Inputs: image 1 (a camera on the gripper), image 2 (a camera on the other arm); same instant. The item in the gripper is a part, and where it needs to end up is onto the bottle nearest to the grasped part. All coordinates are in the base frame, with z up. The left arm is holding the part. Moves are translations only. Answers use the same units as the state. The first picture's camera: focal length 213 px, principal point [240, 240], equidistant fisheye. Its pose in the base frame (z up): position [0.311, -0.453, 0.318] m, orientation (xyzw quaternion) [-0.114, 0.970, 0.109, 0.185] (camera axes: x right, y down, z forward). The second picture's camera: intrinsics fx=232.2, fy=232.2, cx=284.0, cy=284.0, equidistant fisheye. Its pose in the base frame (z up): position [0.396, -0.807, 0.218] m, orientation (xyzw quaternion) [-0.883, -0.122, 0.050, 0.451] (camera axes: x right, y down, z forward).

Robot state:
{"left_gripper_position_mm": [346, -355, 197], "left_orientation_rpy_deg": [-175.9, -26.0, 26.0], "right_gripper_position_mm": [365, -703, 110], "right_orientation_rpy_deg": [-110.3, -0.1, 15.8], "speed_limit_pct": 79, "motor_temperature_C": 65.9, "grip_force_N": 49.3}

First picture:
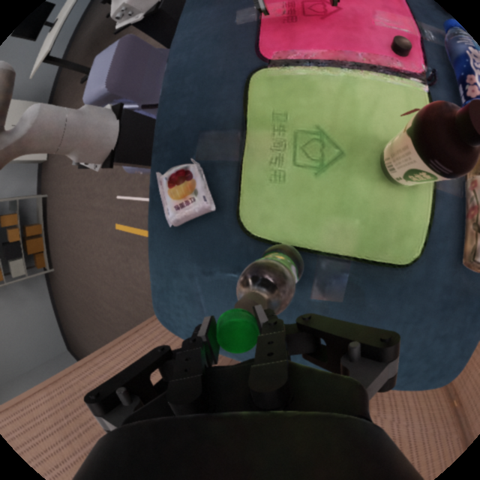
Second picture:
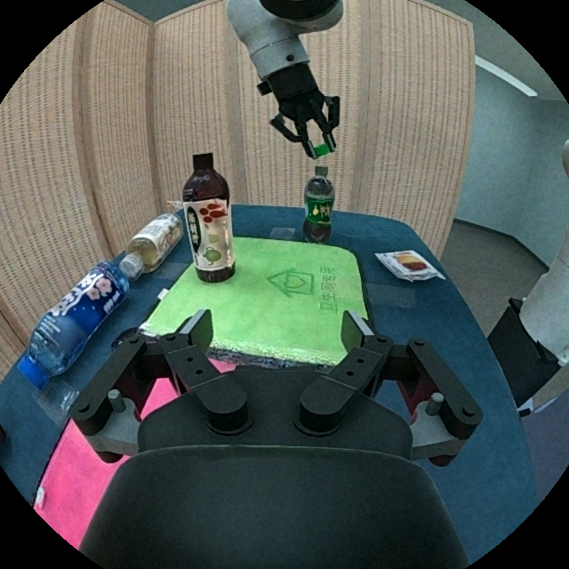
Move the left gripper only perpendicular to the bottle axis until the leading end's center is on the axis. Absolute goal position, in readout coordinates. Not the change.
[346, -355, 197]

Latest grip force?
49.3 N
